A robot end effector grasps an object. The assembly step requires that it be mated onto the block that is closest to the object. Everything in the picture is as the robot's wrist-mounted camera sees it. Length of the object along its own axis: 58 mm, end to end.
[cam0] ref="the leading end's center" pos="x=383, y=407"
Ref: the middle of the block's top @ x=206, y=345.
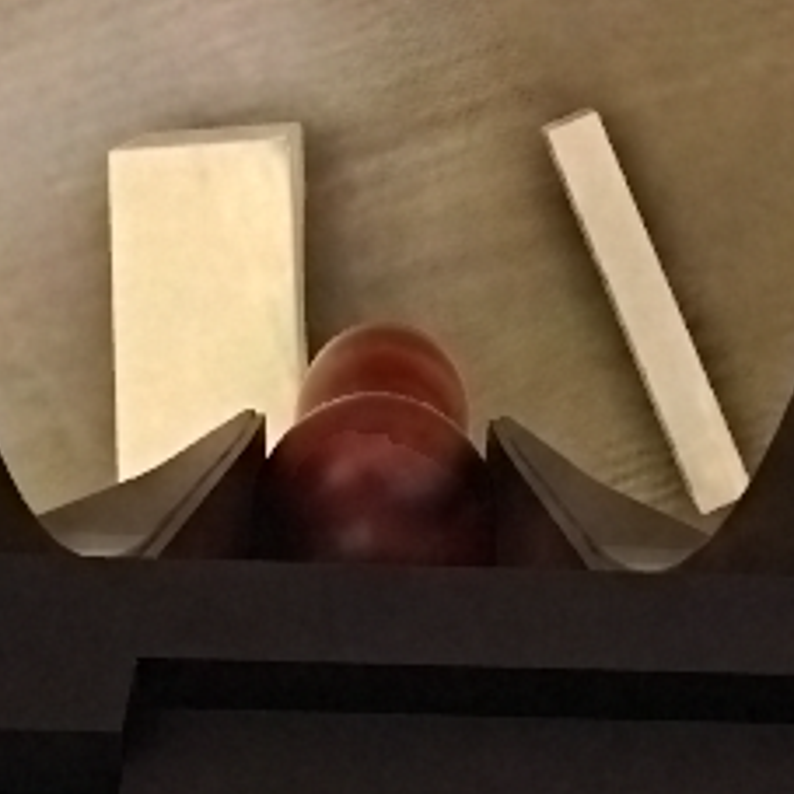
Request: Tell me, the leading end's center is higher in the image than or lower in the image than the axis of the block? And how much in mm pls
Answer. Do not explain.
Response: lower, 4.9 mm

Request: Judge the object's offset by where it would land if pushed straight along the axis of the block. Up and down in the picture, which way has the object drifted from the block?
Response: Down

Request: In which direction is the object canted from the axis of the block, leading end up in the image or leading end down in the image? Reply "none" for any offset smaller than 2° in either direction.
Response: none

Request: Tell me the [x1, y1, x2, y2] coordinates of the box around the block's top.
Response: [106, 136, 309, 564]

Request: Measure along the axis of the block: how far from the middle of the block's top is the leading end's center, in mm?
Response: 15.6 mm

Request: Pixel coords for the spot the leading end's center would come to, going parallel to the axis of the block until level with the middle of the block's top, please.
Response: x=384, y=376

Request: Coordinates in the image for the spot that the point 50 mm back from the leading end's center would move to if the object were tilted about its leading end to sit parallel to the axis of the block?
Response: x=379, y=549
